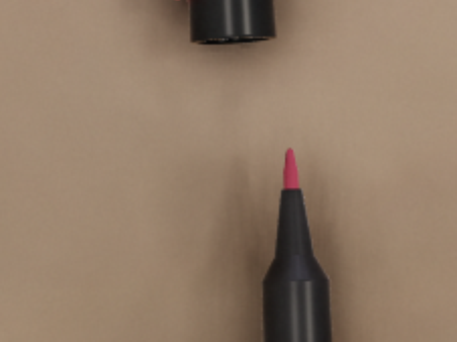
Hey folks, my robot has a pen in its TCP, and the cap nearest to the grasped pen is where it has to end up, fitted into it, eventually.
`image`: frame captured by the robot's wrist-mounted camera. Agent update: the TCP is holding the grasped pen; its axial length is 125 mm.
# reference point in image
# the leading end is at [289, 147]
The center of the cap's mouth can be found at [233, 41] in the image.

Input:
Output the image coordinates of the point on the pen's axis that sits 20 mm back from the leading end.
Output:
[296, 311]
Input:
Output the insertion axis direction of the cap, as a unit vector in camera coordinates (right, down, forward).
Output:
[-0.06, -1.00, -0.07]
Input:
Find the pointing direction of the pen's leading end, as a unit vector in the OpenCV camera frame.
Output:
[-0.04, -1.00, 0.03]
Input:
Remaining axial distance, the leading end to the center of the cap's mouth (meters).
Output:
0.014 m
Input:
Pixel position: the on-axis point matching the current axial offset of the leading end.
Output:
[240, 150]
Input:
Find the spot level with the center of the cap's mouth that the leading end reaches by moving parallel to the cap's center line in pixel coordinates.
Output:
[283, 36]
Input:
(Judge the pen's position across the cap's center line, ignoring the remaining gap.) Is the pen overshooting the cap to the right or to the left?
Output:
right
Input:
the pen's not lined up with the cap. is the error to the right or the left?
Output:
to the right
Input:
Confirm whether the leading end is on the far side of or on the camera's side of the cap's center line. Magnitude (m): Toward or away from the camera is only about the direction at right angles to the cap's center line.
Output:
Hard to tell from this view: probably between 0.012 m to the camera's side and 0.003 m to the far side. I'd look again from closer, or from another side.
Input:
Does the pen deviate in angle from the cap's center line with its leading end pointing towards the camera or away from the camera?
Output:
Away
